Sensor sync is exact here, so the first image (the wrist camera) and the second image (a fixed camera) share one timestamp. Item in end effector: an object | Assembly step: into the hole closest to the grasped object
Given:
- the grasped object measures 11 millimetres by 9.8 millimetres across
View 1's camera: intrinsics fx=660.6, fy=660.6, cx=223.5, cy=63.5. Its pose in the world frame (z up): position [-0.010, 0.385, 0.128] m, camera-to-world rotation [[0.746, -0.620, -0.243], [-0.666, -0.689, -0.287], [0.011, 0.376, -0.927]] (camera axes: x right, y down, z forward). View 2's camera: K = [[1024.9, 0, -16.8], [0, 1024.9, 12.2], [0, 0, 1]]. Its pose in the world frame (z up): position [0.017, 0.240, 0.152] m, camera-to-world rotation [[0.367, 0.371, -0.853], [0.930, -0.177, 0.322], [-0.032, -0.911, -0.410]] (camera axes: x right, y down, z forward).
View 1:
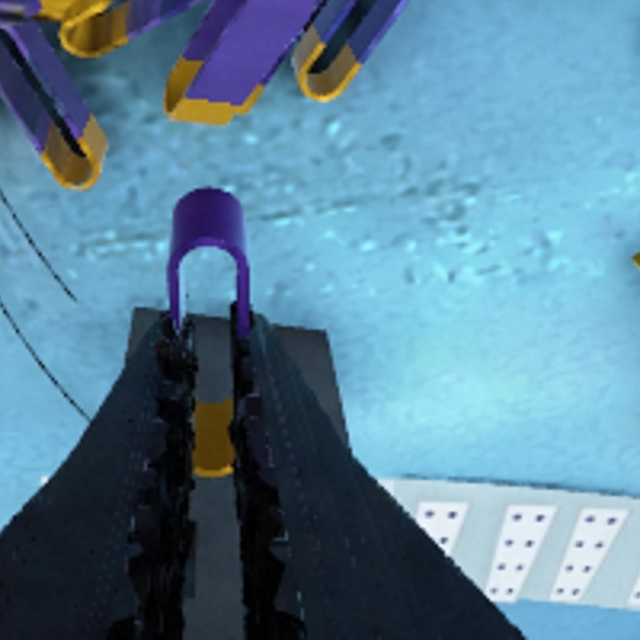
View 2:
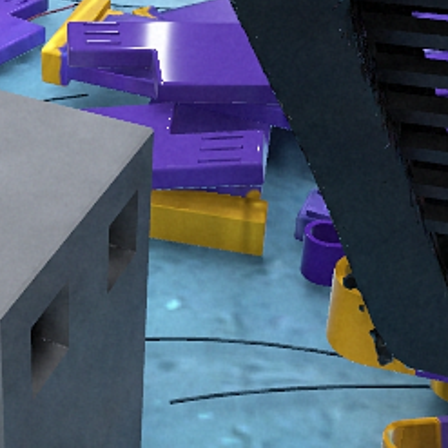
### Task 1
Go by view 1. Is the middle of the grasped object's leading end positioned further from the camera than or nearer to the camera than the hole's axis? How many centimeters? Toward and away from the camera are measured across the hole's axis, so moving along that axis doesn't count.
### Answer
0.24 cm nearer
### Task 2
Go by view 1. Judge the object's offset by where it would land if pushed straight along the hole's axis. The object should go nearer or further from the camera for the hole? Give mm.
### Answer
Further, 2.4 mm.
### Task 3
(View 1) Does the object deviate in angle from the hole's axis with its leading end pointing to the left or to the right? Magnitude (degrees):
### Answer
10° right
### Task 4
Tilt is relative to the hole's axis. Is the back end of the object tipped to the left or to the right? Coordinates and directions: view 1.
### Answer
left
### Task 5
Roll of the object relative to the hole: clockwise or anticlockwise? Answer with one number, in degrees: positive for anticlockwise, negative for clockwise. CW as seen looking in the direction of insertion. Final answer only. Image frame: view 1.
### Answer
0
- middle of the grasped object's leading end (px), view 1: (212, 442)
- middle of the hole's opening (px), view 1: (163, 554)
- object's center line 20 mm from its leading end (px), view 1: (210, 336)
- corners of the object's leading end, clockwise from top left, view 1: (190, 410), (235, 409), (237, 477), (187, 478)
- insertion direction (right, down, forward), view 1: [-0.18, 0.91, 0.37]
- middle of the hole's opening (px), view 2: (123, 240)
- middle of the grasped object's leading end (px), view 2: (329, 300)
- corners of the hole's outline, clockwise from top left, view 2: (138, 188), (136, 253), (107, 293), (108, 226)
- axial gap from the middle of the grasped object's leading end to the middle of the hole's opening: 3.10 cm
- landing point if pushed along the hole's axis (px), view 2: (115, 234)
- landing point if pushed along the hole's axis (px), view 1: (180, 575)
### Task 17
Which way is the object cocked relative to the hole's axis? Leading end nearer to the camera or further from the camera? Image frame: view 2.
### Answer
nearer
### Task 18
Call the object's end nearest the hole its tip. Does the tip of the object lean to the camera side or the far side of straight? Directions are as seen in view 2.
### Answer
It leans to the camera side, by 8°.
